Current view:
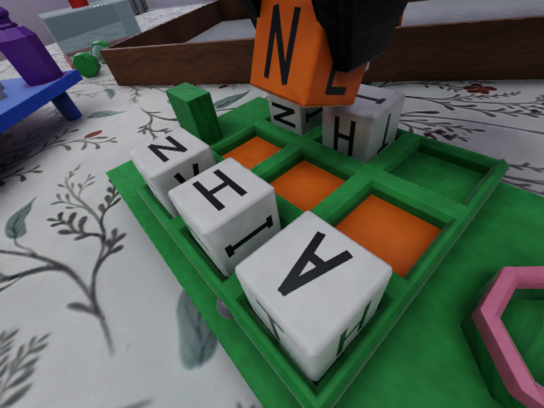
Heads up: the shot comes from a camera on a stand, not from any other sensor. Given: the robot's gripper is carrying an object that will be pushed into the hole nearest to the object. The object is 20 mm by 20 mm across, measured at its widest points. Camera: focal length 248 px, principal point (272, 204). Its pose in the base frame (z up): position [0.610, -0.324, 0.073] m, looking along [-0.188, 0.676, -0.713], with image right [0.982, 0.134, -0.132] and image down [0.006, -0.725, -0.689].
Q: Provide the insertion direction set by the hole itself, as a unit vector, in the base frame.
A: [0.00, 0.00, -1.00]
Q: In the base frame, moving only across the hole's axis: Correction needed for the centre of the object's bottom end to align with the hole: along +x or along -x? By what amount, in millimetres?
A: 0.2 mm -x
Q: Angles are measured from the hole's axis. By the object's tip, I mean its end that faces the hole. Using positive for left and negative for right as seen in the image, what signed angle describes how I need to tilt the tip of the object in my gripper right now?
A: -16°
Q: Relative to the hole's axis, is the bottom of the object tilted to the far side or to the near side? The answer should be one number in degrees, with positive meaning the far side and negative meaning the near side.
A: -13
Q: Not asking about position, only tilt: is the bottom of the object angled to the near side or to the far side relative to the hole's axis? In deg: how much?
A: 13° to the near side
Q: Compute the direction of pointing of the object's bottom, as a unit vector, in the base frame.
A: [-0.26, -0.24, -0.93]
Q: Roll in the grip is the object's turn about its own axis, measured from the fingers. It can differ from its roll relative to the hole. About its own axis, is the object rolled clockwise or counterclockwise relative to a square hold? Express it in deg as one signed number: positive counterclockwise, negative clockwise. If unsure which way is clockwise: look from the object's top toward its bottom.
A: -1
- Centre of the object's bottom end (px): (301, 96)
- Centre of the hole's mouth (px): (304, 175)
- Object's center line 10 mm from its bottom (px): (311, 51)
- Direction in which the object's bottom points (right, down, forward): [-0.17, 0.81, 0.56]
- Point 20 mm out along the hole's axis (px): (301, 119)
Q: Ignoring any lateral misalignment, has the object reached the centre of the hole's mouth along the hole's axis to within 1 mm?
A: No
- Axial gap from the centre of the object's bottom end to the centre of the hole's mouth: 26.3 mm
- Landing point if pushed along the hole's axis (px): (305, 175)
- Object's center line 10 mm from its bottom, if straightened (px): (299, 52)
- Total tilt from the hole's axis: 21°
